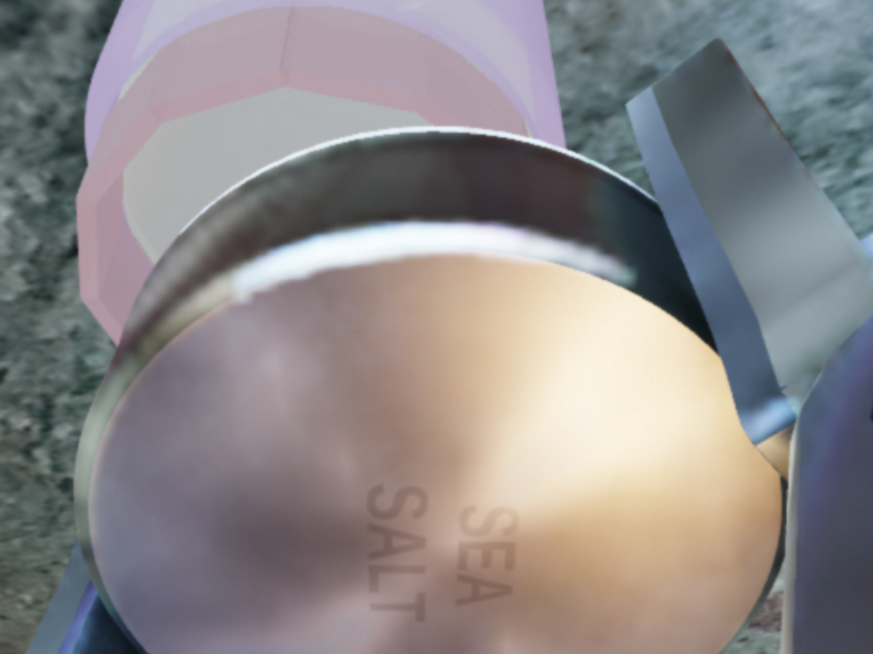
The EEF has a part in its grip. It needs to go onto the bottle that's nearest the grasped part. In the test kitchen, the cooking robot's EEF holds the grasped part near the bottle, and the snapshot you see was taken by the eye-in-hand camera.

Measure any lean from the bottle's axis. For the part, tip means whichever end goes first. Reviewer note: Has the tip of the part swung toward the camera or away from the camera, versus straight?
The tip has swung 11° away from the camera.

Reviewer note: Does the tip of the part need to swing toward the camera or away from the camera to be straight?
The tip needs to swing 11° toward the camera.

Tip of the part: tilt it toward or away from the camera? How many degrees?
Toward, 11°

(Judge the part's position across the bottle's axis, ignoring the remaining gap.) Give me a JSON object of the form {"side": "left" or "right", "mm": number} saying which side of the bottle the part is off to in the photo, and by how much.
{"side": "right", "mm": 9.7}
